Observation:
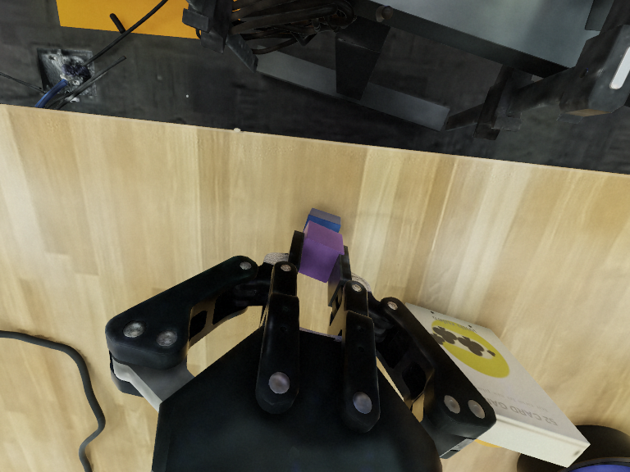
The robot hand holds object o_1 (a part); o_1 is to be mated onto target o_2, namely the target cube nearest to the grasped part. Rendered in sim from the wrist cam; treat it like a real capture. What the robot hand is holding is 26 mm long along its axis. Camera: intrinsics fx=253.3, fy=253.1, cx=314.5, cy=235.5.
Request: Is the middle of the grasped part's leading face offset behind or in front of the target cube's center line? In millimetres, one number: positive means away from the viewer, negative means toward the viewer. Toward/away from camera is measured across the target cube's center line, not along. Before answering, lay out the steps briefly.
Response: Leading end at (318, 241), target cube at (319, 235)
Gap along the axis ≈ 11.6 mm
Pushed straight on, it lands at (319, 236)
Its miss has a component of 1.1 px away from the viewer
Scale that way ≈ 1.26 px/mm
Offset = 1.1 / 1.26 = 0.9 mm
Answer: +0.9
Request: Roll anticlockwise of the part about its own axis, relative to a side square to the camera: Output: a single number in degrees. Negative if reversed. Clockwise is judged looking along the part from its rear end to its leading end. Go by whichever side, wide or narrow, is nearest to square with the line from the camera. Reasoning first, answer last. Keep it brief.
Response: Across its leading end, its midline runs from (301, 234) to (334, 248)
Square to the camera, that would run from (300, 240) to (336, 242)
So it's rolled about 23° clockwise
Answer: -23
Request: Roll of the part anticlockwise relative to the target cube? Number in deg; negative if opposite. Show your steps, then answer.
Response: Across its leading end, its midline runs from (301, 234) to (334, 248)
Matched to the target cube, that would run from (300, 236) to (335, 246)
So it's rolled about 8° clockwise
Answer: -8
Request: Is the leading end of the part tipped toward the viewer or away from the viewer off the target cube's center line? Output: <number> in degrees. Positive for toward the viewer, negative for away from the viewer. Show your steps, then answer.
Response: If it were straight, the part would be seen about 20° from end-on
It's seen about 30° from end-on
Its rear end leans 30 - 20 = 10° away from the viewer, so its leading end points toward the viewer
Answer: +10
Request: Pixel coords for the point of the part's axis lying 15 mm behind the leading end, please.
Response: (317, 253)
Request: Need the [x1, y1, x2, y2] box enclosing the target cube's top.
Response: [298, 214, 341, 255]
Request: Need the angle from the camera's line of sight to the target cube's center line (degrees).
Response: 19
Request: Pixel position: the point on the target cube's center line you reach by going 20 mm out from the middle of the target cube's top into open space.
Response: (317, 244)
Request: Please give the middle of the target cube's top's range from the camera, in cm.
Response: 19.1 cm
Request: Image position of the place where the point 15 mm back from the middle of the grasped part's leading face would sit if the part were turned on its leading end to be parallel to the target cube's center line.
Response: (316, 249)
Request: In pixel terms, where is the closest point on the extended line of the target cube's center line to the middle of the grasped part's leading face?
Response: (318, 240)
